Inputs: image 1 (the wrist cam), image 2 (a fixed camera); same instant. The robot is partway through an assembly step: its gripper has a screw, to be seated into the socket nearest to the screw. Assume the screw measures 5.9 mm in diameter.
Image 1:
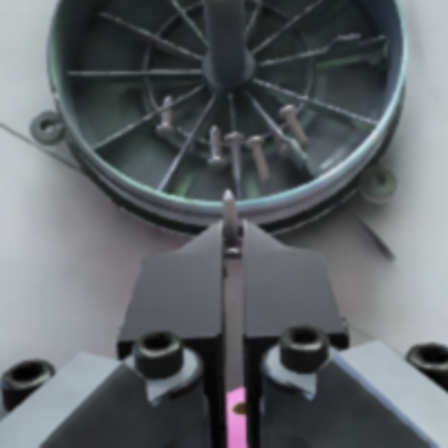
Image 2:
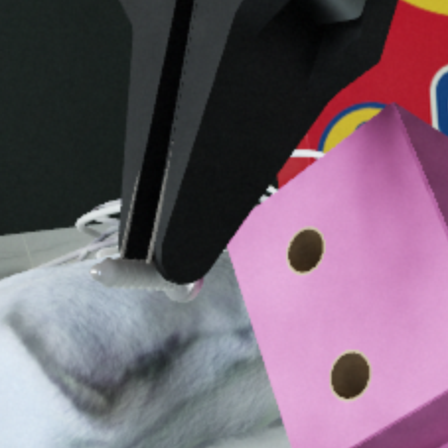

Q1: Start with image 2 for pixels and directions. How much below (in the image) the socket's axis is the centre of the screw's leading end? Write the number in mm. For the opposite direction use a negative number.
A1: -6.1

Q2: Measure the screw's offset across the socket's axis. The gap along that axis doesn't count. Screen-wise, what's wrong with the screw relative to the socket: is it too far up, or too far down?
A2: It's too far up on the screen.

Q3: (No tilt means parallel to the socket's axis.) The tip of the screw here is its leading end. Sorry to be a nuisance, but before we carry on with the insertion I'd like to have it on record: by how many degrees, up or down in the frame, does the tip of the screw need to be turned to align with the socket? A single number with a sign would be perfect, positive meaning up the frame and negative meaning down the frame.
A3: -11°

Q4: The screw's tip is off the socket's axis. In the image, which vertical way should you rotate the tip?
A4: Down

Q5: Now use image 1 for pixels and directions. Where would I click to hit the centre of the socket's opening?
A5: (247, 408)

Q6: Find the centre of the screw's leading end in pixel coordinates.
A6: (234, 261)

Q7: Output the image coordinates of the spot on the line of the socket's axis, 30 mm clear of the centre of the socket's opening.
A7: (236, 275)

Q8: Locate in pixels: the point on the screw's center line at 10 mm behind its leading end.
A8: (230, 214)

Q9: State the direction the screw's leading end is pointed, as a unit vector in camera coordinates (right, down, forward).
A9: [0.09, 0.98, -0.19]

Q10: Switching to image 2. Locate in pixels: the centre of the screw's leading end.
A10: (191, 277)

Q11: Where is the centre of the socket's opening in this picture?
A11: (350, 375)

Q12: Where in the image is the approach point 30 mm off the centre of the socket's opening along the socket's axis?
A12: (207, 334)

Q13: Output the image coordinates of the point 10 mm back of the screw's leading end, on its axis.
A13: (127, 273)

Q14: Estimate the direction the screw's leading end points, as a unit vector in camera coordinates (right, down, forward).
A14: [0.62, -0.03, 0.78]

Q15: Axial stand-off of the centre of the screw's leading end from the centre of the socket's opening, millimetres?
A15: 34.5 mm

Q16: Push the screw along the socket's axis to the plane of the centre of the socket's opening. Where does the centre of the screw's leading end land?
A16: (358, 333)

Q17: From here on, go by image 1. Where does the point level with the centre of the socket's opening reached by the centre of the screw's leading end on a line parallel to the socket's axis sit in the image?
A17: (247, 421)

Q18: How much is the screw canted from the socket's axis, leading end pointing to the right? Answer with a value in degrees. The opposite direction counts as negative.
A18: 0
